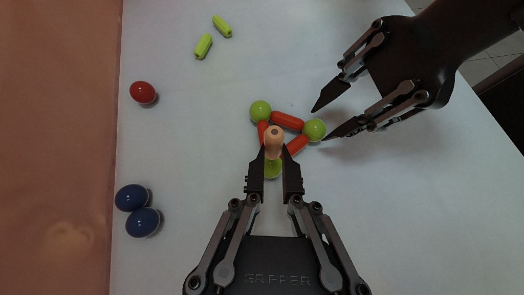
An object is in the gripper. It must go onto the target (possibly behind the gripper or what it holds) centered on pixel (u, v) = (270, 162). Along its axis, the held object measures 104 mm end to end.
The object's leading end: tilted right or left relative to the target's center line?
right

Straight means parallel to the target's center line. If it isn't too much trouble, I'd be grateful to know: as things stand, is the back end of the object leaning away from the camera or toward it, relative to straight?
Away

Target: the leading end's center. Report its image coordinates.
(271, 161)

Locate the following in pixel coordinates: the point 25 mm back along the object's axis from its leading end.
(271, 154)

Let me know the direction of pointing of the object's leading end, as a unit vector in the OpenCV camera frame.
[0.01, 0.40, 0.92]

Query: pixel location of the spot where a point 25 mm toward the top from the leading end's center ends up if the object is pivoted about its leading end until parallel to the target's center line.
(272, 156)

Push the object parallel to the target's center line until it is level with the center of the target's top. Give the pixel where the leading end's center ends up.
(270, 162)

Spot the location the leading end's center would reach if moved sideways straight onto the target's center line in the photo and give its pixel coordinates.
(270, 161)
